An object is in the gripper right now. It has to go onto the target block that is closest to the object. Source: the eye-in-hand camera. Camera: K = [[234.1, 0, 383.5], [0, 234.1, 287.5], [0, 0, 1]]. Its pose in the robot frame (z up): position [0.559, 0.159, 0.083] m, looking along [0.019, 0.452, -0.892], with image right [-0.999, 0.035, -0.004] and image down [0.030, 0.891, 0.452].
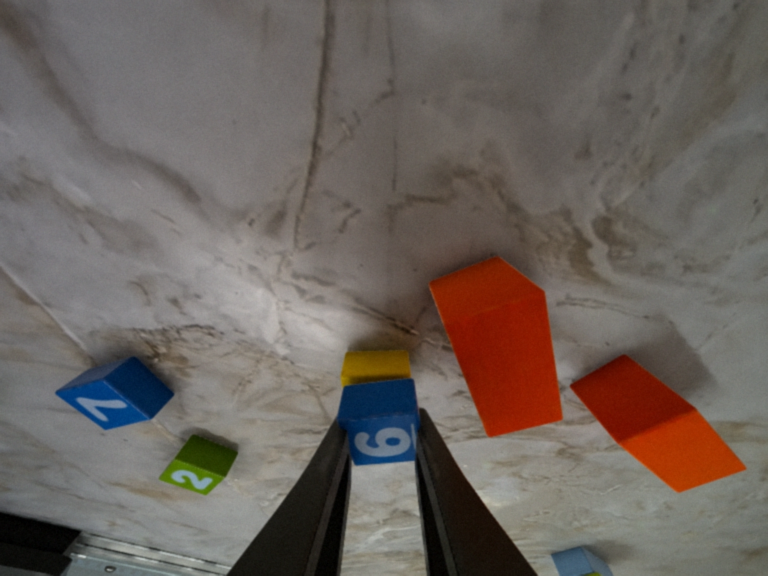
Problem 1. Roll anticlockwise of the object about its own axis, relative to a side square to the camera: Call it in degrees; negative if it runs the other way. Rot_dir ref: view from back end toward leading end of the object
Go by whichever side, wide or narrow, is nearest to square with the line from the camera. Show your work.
Across its leading end, its midline runs from (350, 408) to (417, 401)
Square to the camera, that would run from (350, 403) to (417, 405)
So it's rolled about 11° anticlockwise
Answer: 11
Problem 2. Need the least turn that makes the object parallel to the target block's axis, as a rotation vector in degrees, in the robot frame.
[-1, -1, 0]
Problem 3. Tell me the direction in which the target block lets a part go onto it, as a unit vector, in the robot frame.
[0.00, 0.00, -1.00]
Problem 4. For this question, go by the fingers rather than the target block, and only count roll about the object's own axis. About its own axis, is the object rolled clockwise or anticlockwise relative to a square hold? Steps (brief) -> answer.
Across its leading end, its midline runs from (350, 408) to (417, 401)
Square in the fingers, that would run from (350, 404) to (417, 404)
So it's rolled about 9° anticlockwise
Answer: anticlockwise
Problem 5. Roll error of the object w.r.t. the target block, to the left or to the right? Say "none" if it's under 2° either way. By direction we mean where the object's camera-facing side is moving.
left
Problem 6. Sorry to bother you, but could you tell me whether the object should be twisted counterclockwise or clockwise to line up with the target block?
Clockwise
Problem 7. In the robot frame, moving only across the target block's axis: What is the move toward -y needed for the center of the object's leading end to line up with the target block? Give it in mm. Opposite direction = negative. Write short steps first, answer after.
Move to the right ≈ -3.0 mm, along [-1.00, 0.06, 0.00]
Move away from the viewer ≈ 1.7 mm, along [0.06, 1.00, 0.00]
y: -3.0 × 0.06 + 1.7 × 1.0 = 1.5 mm
Answer: -1.5
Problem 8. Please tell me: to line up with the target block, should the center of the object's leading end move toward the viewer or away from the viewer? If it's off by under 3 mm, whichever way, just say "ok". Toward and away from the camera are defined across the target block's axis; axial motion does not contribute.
ok
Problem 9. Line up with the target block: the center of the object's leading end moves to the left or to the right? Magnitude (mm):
left, 3.0 mm
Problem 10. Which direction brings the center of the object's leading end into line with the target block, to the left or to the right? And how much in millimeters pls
left, 3.0 mm
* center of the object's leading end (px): (383, 404)
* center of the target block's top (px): (376, 399)
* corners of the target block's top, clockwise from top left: (339, 376), (411, 375), (409, 420), (346, 421)
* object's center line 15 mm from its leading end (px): (383, 442)
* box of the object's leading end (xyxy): [342, 375, 421, 429]
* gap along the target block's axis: 3.4 mm
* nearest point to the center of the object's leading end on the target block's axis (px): (376, 407)
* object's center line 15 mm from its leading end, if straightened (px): (383, 442)
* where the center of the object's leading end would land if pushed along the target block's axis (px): (383, 397)
